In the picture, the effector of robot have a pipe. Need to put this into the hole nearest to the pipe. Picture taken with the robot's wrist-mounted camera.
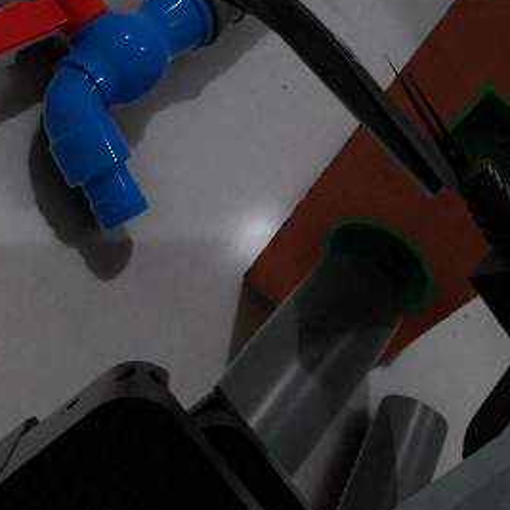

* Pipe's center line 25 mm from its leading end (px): (315, 350)
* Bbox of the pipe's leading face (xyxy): [315, 252, 404, 334]
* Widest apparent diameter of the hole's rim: 110 px
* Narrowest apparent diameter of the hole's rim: 64 px
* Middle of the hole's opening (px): (377, 265)
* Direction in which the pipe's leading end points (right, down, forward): [0.52, -0.46, 0.72]
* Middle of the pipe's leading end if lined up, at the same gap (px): (364, 284)
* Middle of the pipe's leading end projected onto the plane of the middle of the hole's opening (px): (371, 275)
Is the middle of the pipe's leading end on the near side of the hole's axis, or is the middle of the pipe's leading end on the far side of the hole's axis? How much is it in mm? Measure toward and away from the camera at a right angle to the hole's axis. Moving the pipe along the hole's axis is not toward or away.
Far side, 6 mm
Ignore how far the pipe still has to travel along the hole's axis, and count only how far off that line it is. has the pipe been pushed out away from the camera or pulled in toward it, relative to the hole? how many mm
pushed out away from the camera, 6 mm
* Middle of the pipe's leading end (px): (358, 294)
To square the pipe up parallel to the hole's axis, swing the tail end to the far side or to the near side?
Far side
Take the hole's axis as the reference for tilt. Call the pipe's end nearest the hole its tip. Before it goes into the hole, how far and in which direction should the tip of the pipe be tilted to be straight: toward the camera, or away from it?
6° toward the camera
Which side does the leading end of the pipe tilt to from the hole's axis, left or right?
Right
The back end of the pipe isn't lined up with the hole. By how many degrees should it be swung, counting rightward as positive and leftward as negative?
+3°
